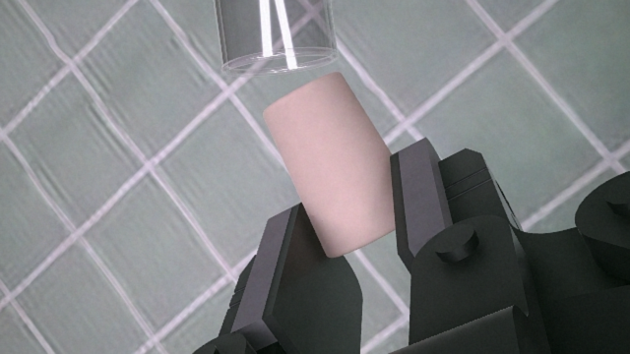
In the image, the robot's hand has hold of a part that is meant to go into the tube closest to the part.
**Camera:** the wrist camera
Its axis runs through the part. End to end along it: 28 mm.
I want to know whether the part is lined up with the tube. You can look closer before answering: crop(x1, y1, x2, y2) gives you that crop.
crop(140, 30, 410, 300)
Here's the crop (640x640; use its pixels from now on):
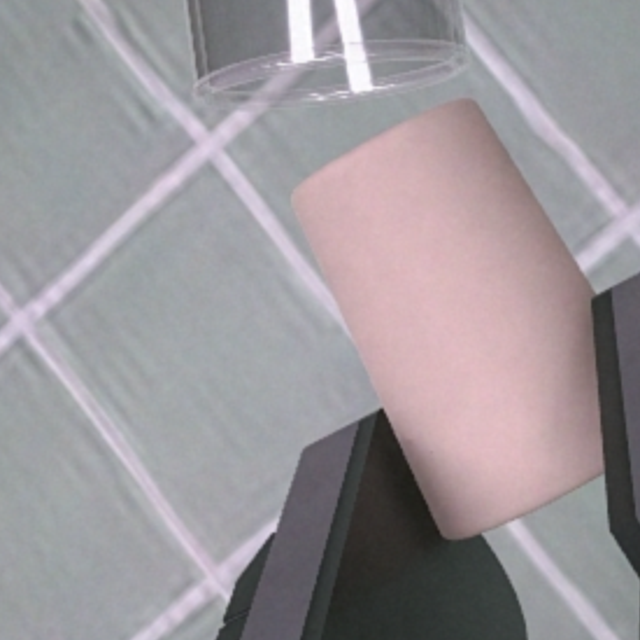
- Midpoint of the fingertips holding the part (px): [557, 497]
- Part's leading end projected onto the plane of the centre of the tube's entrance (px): [372, 89]
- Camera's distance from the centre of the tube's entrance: 12.0 cm
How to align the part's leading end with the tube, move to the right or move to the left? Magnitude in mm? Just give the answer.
Left, 3 mm
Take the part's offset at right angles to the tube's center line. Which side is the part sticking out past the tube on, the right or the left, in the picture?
right
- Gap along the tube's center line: 4 mm
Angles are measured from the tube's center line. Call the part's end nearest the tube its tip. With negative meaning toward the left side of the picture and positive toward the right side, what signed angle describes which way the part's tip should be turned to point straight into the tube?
+20.5°
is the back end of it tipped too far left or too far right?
right
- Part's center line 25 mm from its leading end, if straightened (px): [425, 484]
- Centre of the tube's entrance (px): [333, 86]
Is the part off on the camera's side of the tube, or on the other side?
the other side
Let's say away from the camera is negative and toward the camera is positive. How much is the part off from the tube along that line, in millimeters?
-4 mm
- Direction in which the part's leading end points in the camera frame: [-0.47, -0.88, -0.01]
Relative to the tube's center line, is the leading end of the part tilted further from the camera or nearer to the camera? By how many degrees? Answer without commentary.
Further, 0.7°
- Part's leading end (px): [379, 145]
